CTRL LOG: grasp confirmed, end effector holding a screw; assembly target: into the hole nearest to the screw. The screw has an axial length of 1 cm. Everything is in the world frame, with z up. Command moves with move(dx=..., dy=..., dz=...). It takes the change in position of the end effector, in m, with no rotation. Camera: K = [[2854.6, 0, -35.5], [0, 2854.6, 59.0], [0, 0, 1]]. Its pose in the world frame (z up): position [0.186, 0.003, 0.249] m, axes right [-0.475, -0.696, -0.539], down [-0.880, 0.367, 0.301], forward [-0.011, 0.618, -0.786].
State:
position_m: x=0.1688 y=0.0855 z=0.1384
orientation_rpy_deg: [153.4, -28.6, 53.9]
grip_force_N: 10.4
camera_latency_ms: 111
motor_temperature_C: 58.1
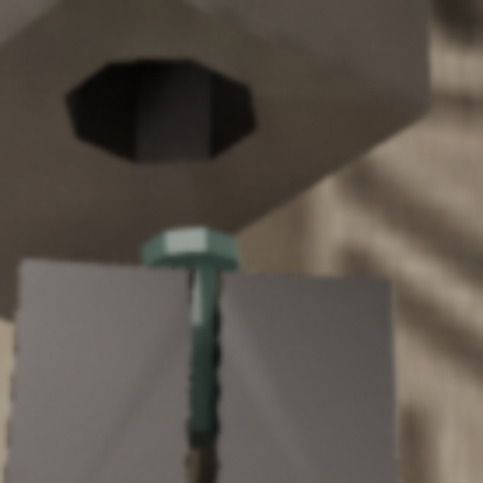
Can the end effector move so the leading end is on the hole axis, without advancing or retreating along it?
move(dx=0.0009, dy=0.0010, dz=0.0009)
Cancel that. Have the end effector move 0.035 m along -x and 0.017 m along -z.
move(dx=-0.0350, dy=0.0000, dz=-0.0170)
